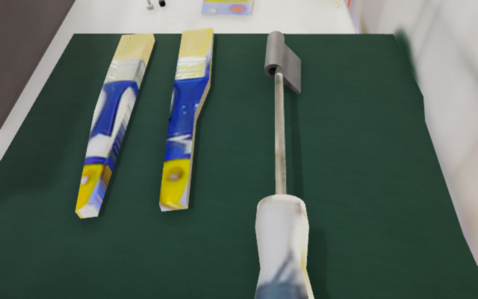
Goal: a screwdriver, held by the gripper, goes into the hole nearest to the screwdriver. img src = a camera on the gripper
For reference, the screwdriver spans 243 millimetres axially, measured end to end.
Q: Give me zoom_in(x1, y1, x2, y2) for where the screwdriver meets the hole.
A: zoom_in(230, 20, 330, 120)
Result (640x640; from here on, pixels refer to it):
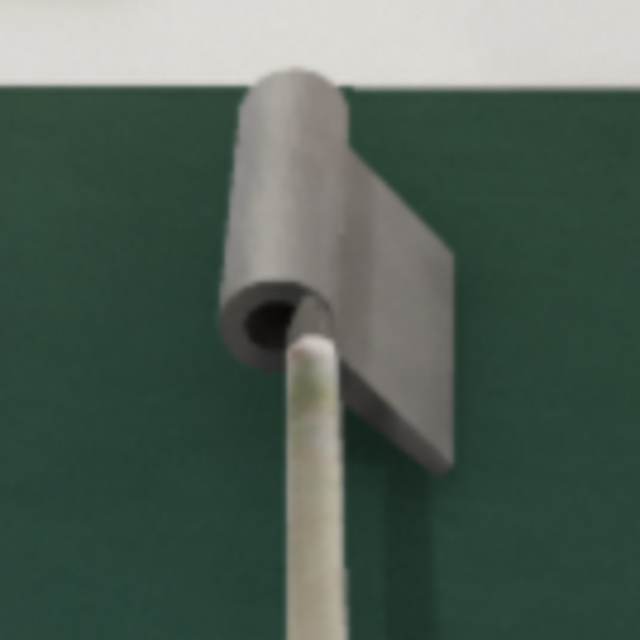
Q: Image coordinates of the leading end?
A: (310, 301)
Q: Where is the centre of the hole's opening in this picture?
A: (277, 326)
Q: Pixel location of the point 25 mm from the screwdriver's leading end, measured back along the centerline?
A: (316, 444)
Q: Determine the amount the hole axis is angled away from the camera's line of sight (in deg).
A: 39
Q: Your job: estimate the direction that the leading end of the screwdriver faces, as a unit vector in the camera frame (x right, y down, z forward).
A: [0.05, -0.78, 0.63]
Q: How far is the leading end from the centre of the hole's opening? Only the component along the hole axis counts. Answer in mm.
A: 2.6 mm
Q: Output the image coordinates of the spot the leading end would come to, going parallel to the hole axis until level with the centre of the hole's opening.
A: (311, 287)
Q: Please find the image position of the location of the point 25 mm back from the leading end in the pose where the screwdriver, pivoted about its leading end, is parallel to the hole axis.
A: (301, 444)
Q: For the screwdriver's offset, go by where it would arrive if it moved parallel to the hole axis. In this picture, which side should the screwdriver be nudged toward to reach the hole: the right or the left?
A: It should be nudged toward the left.
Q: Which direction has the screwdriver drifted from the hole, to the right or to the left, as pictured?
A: It has drifted to the right.
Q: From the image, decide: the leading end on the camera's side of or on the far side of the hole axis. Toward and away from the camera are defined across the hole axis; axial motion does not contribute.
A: camera's side
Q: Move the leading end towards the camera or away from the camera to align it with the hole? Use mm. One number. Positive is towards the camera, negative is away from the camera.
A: -6.1
